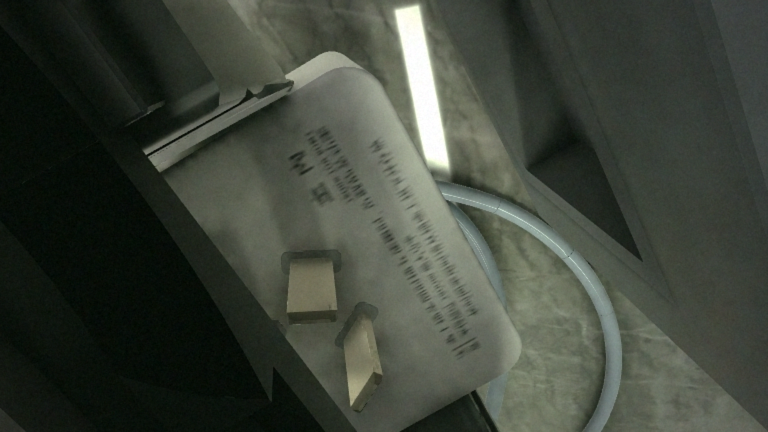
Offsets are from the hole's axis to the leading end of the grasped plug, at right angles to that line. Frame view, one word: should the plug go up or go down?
up

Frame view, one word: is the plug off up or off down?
down

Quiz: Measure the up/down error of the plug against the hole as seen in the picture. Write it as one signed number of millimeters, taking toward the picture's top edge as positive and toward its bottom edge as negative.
-4 mm

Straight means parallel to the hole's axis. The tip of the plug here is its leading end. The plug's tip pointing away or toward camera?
away

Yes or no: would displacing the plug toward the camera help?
No

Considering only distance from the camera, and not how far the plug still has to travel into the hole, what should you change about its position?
Move it farther from the camera

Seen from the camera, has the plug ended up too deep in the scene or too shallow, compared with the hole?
Too shallow
